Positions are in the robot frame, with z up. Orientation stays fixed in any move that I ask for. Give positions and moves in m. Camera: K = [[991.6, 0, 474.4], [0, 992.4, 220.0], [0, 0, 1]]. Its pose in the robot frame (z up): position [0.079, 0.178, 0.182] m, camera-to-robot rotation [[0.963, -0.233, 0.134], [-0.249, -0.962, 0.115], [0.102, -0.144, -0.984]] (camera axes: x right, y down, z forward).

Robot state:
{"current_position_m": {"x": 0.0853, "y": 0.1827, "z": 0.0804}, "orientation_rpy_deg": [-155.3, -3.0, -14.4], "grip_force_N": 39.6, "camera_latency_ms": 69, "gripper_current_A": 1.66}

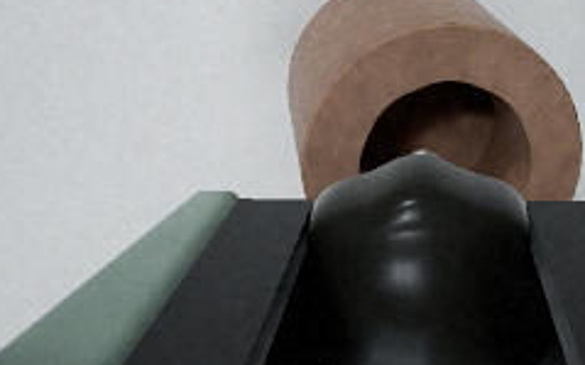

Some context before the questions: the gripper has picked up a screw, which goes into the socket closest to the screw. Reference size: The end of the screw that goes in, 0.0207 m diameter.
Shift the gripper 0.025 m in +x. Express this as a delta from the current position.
{"x": 0.0250, "y": 0.0000, "z": 0.0000}
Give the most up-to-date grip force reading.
39.6 N
